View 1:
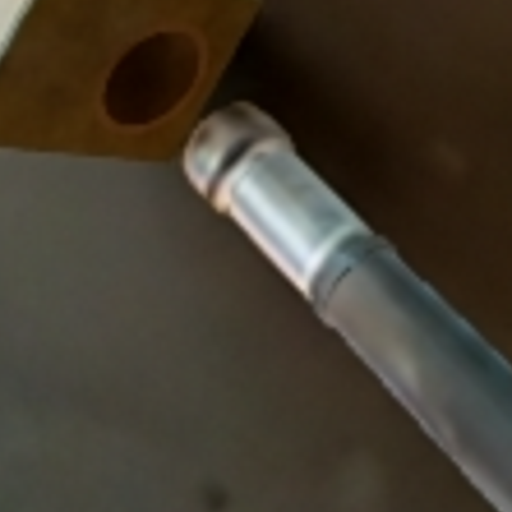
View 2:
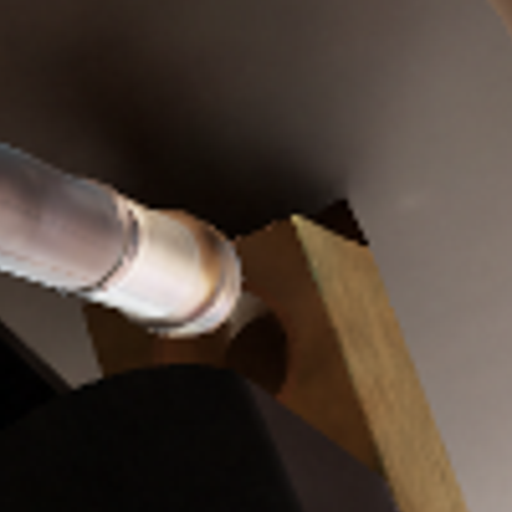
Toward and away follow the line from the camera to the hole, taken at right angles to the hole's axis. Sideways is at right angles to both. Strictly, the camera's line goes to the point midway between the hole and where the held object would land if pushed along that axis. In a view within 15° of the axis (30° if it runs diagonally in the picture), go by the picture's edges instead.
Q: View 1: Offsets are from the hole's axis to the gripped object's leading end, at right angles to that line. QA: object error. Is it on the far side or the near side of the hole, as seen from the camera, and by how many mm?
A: Far side, 7.4 mm

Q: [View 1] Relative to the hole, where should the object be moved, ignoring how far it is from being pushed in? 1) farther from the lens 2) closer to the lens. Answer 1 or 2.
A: 2
